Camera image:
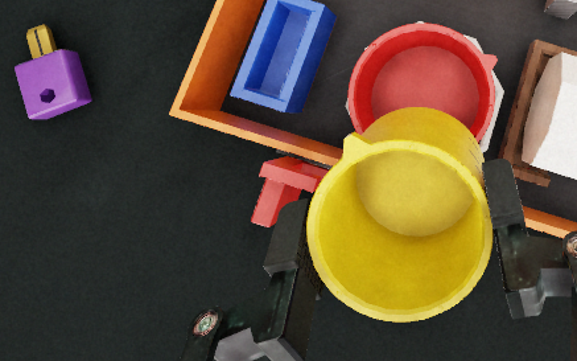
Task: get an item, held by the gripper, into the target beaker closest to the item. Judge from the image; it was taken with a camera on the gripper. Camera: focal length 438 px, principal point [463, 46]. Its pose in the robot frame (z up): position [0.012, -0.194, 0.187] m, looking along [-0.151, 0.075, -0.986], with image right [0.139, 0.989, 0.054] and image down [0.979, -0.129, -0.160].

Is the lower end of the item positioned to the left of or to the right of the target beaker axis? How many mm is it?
Left, 0.9 mm
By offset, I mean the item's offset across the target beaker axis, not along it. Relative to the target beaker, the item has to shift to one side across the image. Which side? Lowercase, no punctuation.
right
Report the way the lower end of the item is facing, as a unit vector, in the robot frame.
[-0.21, 0.09, -0.97]
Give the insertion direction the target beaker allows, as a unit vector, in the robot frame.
[0.00, 0.00, -1.00]
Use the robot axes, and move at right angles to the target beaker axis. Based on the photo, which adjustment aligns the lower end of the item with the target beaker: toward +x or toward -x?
-x
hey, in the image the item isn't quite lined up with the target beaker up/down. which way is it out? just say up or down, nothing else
down
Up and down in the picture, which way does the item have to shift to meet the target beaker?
Up
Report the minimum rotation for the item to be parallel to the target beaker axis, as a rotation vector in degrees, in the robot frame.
[-5, -12, 0]
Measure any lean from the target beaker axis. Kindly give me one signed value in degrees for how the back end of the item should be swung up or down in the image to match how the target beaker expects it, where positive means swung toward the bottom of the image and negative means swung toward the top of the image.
-12.6°
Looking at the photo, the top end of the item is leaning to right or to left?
left
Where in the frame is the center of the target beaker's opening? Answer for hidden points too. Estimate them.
[422, 95]
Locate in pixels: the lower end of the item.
[417, 173]
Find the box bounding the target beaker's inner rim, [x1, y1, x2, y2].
[354, 29, 488, 163]
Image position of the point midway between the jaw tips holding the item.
[402, 213]
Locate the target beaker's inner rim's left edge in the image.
[354, 94]
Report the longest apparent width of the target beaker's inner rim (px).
135 px
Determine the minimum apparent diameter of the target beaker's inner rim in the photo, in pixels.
132 px
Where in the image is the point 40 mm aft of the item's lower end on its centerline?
[401, 227]
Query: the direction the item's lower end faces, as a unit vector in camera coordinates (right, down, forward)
[0.00, -0.06, 1.00]
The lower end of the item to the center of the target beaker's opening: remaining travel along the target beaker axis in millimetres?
Can't tell exactly from nearly end-on: probably 0 to 14 mm. A look from the side would settle it.
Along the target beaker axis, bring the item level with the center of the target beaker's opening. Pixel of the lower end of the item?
[418, 171]
